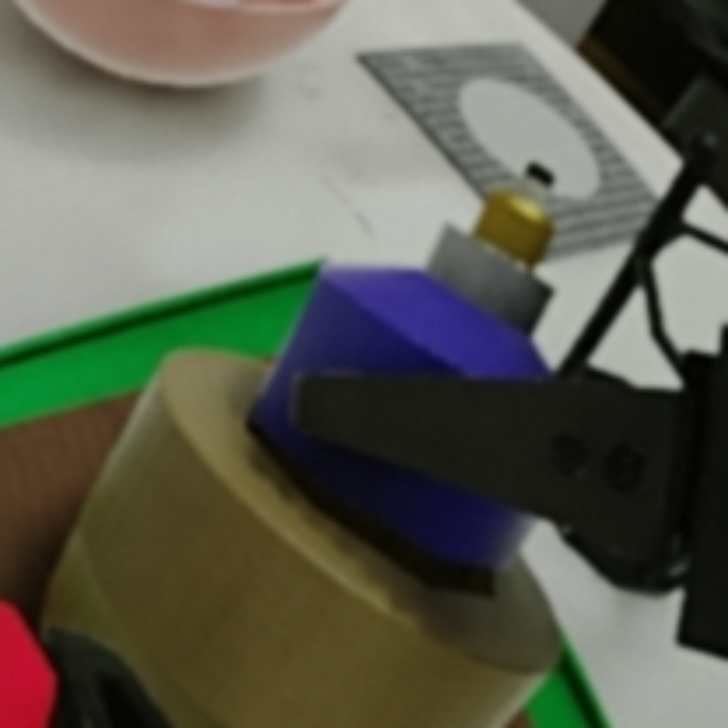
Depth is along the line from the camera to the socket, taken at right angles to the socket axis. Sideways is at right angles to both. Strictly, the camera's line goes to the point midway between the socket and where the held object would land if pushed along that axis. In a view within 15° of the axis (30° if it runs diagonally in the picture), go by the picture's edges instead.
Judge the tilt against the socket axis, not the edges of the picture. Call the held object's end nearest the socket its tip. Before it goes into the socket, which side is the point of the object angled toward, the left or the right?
It's angled toward the right.

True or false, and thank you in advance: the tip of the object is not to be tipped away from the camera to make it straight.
False

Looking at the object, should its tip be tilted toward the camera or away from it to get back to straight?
away
